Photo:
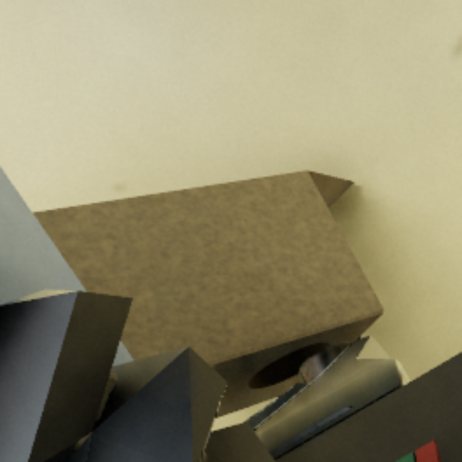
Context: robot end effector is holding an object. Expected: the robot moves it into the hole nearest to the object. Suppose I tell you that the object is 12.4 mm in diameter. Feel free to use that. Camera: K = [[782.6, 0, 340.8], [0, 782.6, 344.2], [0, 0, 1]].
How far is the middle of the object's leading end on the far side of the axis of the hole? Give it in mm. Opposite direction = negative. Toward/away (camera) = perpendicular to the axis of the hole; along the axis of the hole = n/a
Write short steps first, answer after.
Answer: Leading end at (326, 356), hole at (290, 366)
Gap along the axis ≈ 0.9 mm
Pushed straight in, it lands at (324, 352)
Its miss has a component of 3.8 px further from the camera
Scale that way ≈ 1.3 px/mm
Offset = 3.8 / 1.3 = 2.9 mm
Final answer: 2.9
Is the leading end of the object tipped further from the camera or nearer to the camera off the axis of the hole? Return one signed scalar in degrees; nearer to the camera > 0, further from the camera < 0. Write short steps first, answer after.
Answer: Leading end at (326, 356)
10 mm back along its center line: (350, 402)
If it were straight, that would be at (350, 402)
The difference has a component of 0.3 px nearer to the camera
At about 0.93 px/mm, that's 0.3 / 0.93 = 0.3 mm
Its tail end leans asin(0.3 / 10) = 2° that way, so its leading end points further from the camera
Final answer: -2
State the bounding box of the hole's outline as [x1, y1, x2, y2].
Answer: [248, 342, 331, 388]
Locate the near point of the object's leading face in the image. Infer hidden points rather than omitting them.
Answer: (323, 348)
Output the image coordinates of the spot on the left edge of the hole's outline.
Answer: (249, 387)
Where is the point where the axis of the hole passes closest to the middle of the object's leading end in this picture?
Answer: (292, 370)
